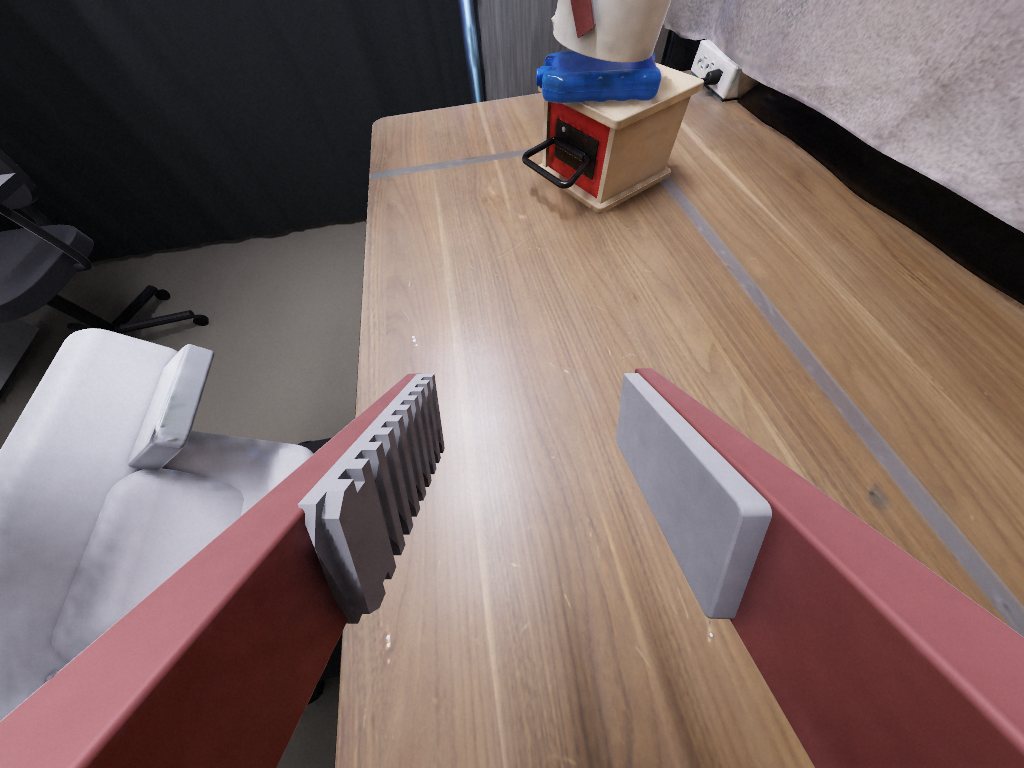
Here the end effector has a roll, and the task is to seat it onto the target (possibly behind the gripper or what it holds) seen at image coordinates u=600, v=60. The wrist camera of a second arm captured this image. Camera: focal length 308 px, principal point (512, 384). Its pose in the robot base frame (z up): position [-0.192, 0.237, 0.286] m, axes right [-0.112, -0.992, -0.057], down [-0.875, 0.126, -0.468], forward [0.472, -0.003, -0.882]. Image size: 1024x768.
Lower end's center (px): (602, 41)
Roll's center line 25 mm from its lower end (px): (610, 8)
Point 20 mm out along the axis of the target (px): (604, 35)
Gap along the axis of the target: 14.3 mm
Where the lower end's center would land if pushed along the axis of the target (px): (599, 58)
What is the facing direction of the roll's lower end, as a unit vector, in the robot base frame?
[0.02, 0.15, -0.99]
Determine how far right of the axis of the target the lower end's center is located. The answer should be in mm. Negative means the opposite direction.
-1.4
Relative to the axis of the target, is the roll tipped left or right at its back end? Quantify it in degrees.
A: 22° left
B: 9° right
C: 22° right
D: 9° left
B
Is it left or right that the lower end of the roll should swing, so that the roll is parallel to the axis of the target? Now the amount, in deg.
Right, 9°
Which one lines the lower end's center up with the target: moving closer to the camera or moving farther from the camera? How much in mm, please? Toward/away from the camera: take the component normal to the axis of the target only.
Unclear from this view: probably between 9.0 mm closer and 4.0 mm farther. I'd look again from closer, or from another side.
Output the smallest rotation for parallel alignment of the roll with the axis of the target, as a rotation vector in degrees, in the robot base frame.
[-9, 1, 0]
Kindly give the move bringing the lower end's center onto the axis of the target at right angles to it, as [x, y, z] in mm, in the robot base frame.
[-5.7, 0.3, 0.0]
